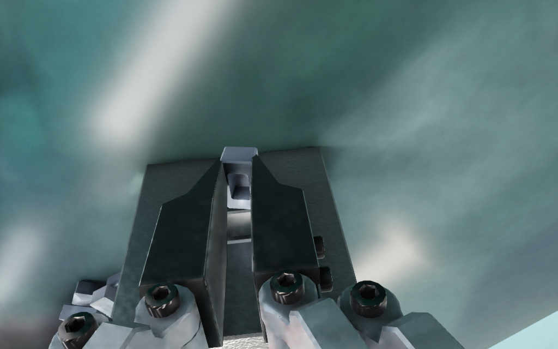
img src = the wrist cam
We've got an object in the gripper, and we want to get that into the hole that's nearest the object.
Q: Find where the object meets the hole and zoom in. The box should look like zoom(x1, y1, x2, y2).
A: zoom(150, 140, 300, 290)
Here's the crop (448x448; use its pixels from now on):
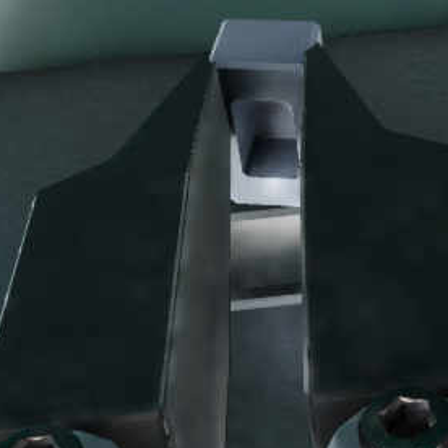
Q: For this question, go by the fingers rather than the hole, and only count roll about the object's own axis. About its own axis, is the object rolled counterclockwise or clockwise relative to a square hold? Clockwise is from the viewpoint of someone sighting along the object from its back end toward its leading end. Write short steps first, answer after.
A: Across its leading end, its midline runs from (238, 182) to (330, 186)
Square in the fingers, that would run from (237, 189) to (330, 179)
So it's rolled about 12° clockwise
=> clockwise
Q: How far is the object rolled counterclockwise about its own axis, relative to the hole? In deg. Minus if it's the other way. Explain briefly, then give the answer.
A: Across its leading end, its midline runs from (238, 182) to (330, 186)
Matched to the hole, that would run from (237, 189) to (330, 179)
So it's rolled about 12° clockwise
=> -12
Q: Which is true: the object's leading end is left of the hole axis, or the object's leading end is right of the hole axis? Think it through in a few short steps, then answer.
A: Leading end at (283, 184), hole at (274, 255)
Gap along the axis ≈ 9.3 mm
Pushed straight in, it lands at (292, 242)
Its miss has a component of 19.8 px right
Scale that way ≈ 8.73 px/mm
Offset = 19.8 / 8.73 = 2.3 mm
=> right
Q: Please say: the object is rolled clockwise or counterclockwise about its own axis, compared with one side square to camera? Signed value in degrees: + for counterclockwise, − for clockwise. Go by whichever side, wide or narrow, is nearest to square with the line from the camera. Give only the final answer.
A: -17
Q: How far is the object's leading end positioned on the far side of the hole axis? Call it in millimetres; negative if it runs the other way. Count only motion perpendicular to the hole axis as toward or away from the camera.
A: 1.6
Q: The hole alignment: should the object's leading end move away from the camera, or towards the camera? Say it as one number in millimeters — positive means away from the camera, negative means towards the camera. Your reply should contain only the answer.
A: -1.6
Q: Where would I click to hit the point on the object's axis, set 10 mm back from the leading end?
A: (273, 115)
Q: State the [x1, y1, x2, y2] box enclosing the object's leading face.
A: [230, 159, 335, 210]
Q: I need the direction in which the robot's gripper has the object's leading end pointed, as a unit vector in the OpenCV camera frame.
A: [0.06, 0.77, 0.63]
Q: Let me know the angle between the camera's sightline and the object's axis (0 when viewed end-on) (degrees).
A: 48
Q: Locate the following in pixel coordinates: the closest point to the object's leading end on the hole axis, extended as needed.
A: (265, 197)
